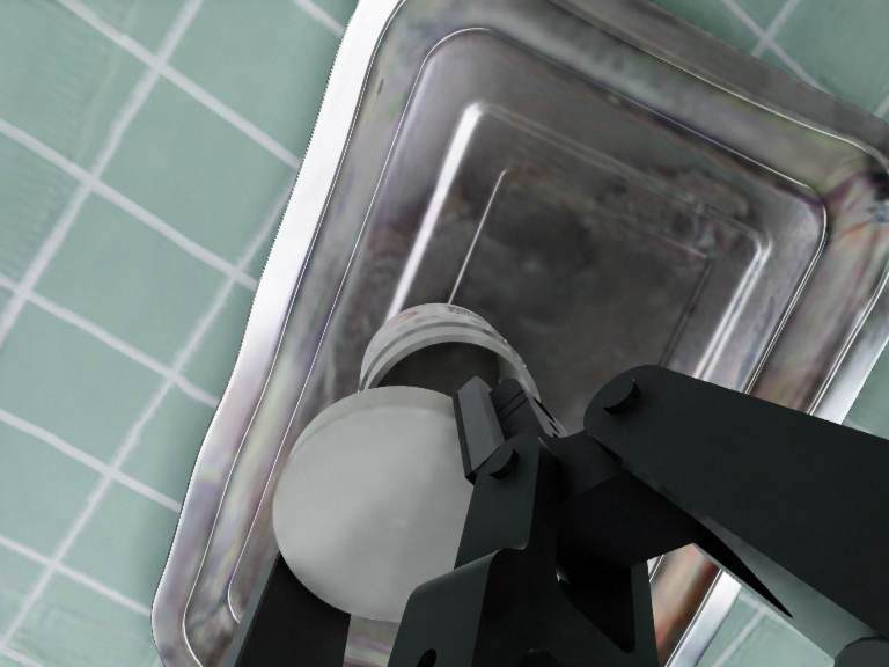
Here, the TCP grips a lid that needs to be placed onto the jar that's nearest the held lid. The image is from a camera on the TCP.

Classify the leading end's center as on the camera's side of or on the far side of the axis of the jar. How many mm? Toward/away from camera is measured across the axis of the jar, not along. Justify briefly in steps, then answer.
Leading end at [399, 491], jar at [452, 424]
Gap along the axis ≈ 8.9 mm
Pushed straight on, it lands at [398, 474]
Its miss has a component of 38.4 px away from the camera
Scale that way ≈ 3.73 px/mm
Offset = 38.4 / 3.73 = 10.3 mm
=> Far side, 10.3 mm

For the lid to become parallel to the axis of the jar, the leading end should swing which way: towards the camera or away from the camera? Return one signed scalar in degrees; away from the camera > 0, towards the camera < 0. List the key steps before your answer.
If it were straight, the lid would be seen about 28° from end-on
It's seen about 32° from end-on
Its rear end leans 32 - 28 = 4° away from the camera, so its leading end points towards the camera
=> 4
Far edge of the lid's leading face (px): [418, 585]
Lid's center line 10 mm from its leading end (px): [397, 517]
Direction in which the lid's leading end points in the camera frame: [-0.04, -0.27, 0.96]
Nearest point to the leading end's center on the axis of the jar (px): [457, 438]
